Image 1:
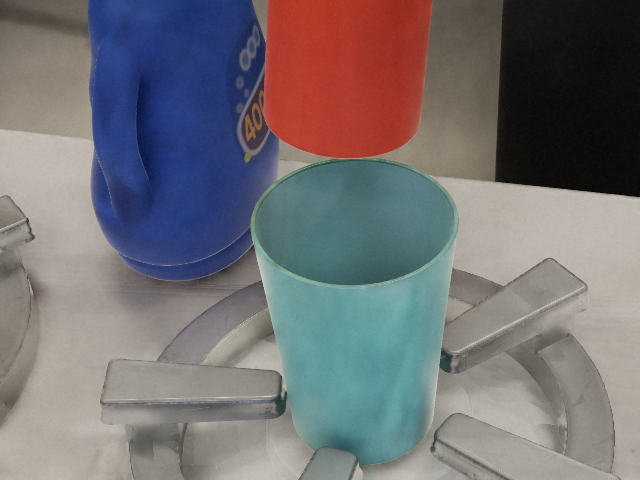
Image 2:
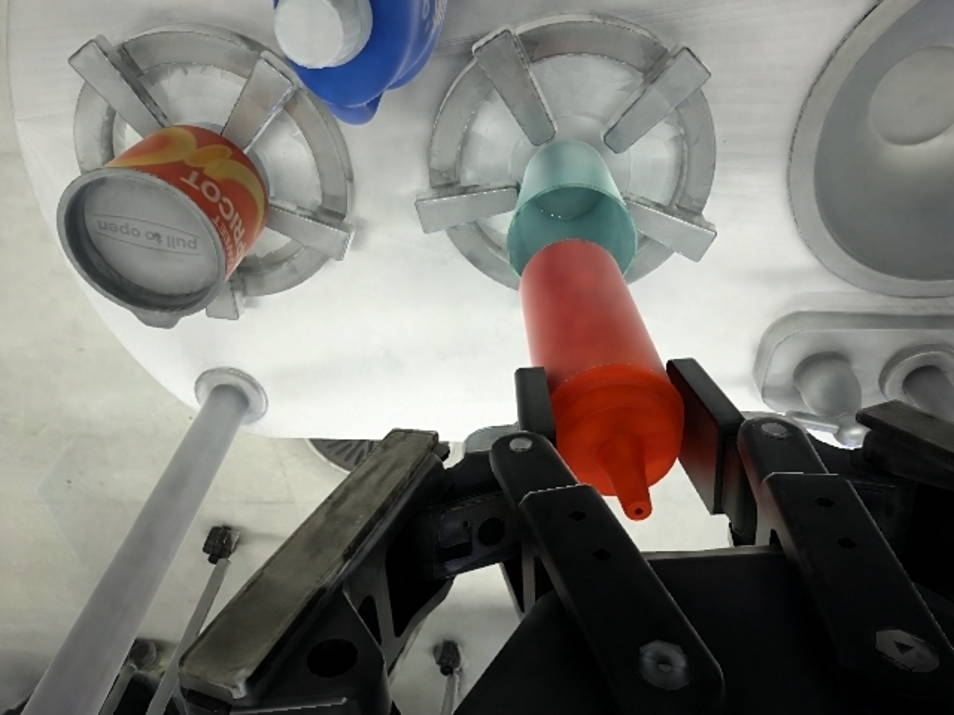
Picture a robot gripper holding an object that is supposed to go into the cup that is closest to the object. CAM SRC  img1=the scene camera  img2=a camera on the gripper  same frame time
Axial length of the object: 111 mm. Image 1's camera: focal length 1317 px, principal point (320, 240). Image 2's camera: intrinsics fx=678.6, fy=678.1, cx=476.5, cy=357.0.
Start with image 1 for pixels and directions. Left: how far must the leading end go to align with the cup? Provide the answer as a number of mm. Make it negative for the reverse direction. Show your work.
Leading end at (341, 119), cup at (354, 218)
Gap along the axis ≈ 29.0 mm
Pushed straight in, it lands at (346, 220)
Its miss has a component of 8.1 px left
Scale that way ≈ 4.23 px/mm
Offset = 8.1 / 4.23 = 1.9 mm
Final answer: -1.9

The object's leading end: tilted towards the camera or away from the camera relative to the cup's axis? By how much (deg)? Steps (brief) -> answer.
If it were straight, the object would be seen about 55° from end-on
It's seen about 59° from end-on
Its rear end leans 59 - 55 = 4° away from the camera, so its leading end points towards the camera
Final answer: 4 degrees towards

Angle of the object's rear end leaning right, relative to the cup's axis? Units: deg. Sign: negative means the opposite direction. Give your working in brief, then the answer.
Leading end at (341, 119)
20 mm back along its center line: (347, 38)
If it were straight, that would be at (338, 41)
The difference has a component of 9.0 px right
At about 4.7 px/mm, that's 9.0 / 4.7 = 1.9 mm
Its rear end leans asin(1.9 / 20) = 5° that way, so its leading end points left
Final answer: 5
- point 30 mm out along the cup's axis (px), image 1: (350, 113)
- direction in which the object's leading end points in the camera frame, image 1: [-0.05, 0.81, 0.59]
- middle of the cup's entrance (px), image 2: (571, 245)
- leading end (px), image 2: (569, 285)
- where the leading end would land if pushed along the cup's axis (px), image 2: (566, 247)
